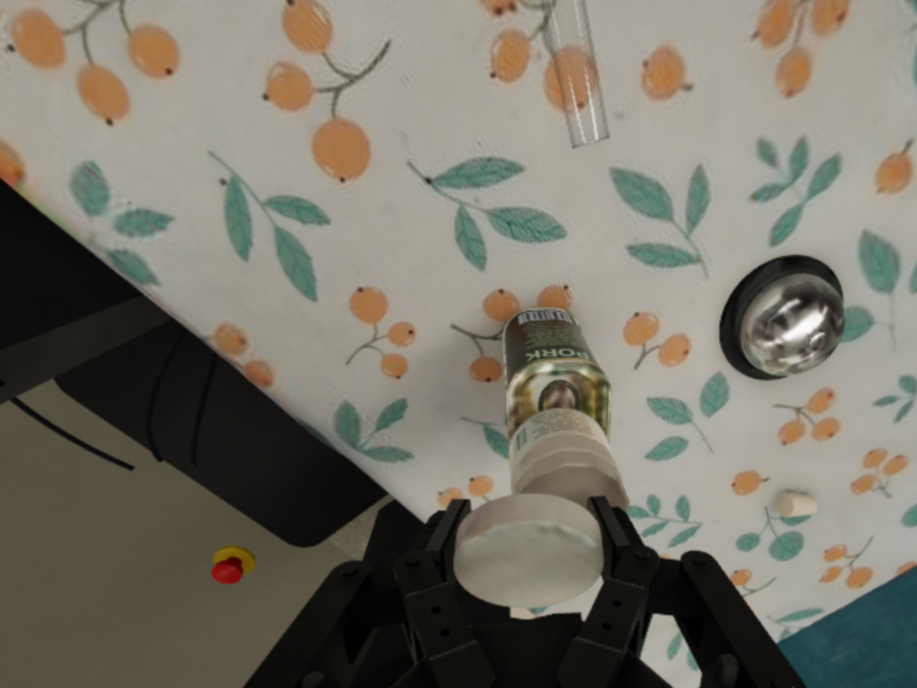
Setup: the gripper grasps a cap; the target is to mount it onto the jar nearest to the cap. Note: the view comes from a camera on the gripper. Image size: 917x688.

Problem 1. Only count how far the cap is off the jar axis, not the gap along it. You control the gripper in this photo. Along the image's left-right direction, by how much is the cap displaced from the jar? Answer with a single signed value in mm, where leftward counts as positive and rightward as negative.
+18.4 mm
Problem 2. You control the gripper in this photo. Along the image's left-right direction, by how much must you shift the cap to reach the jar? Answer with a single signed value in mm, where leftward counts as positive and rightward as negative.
-18.4 mm
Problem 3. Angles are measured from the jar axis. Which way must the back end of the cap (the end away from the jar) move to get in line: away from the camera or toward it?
Toward it
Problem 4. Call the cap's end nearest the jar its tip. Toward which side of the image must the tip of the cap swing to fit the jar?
Left
